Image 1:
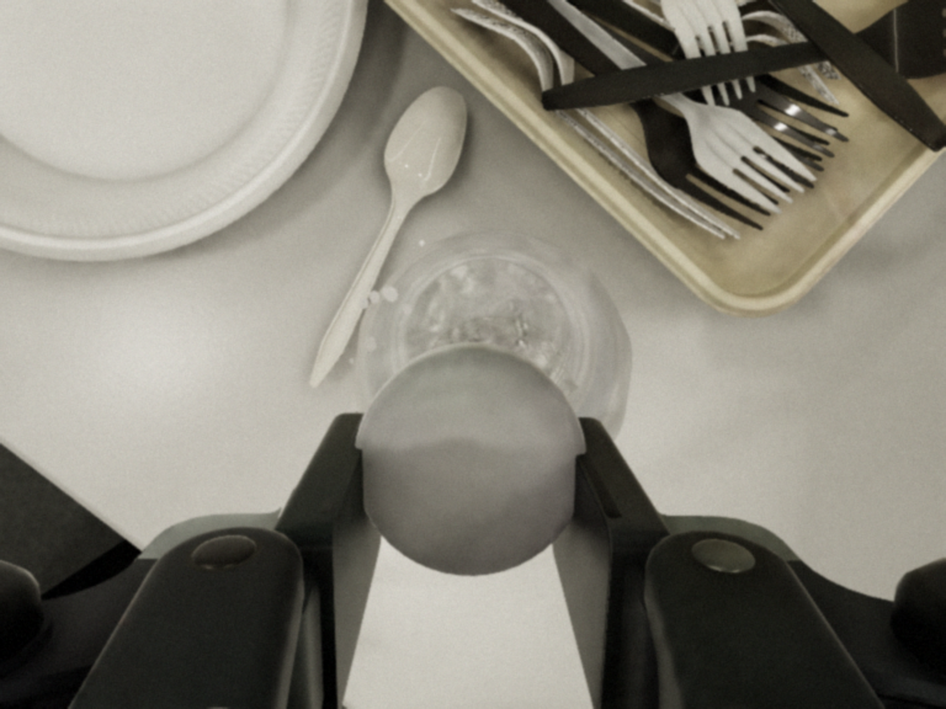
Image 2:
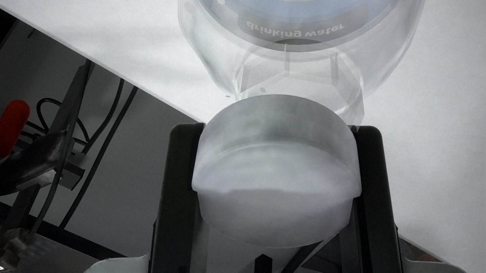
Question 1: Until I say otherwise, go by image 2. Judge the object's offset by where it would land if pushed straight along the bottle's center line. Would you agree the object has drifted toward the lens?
No
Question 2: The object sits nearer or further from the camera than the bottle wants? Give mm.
Further, 5.6 mm.
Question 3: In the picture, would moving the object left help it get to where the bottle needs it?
No
